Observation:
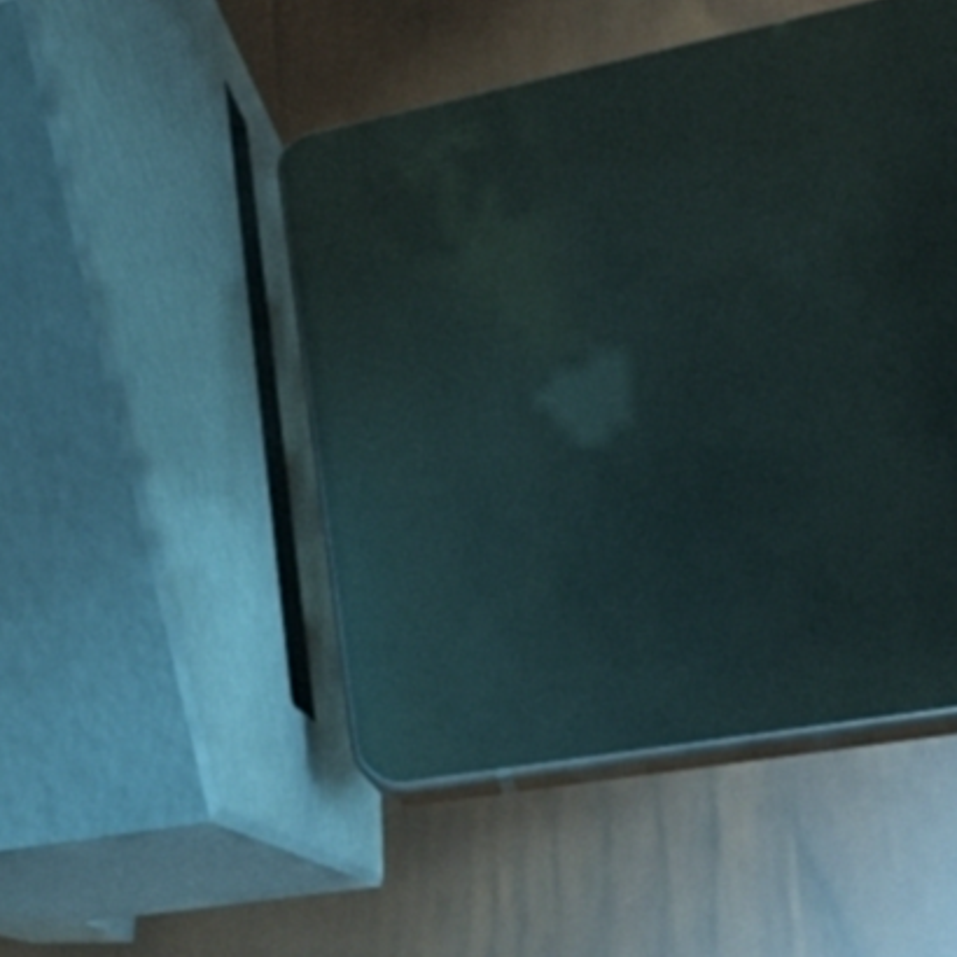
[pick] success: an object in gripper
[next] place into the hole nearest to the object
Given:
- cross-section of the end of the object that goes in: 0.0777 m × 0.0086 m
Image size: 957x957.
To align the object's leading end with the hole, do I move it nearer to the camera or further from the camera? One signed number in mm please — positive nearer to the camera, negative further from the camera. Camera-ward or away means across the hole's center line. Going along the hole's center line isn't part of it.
-5
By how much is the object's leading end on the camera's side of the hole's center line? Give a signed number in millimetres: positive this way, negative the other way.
5
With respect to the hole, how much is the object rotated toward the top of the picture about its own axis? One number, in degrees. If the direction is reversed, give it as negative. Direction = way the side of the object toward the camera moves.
1
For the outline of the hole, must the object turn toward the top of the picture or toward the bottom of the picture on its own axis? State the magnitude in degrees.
down, 1°
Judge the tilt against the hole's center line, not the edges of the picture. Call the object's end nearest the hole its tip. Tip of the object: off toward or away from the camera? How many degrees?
Toward, 3°
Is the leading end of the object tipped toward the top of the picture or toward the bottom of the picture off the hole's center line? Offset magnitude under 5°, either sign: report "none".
none
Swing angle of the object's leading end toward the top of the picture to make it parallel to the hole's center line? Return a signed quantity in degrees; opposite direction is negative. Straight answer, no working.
-1
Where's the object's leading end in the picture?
(314, 438)
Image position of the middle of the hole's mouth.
(265, 368)
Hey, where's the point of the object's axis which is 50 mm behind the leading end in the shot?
(796, 347)
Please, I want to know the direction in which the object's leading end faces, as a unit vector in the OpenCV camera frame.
[-0.96, 0.19, 0.19]
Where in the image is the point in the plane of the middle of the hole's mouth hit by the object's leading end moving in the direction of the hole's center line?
(273, 446)
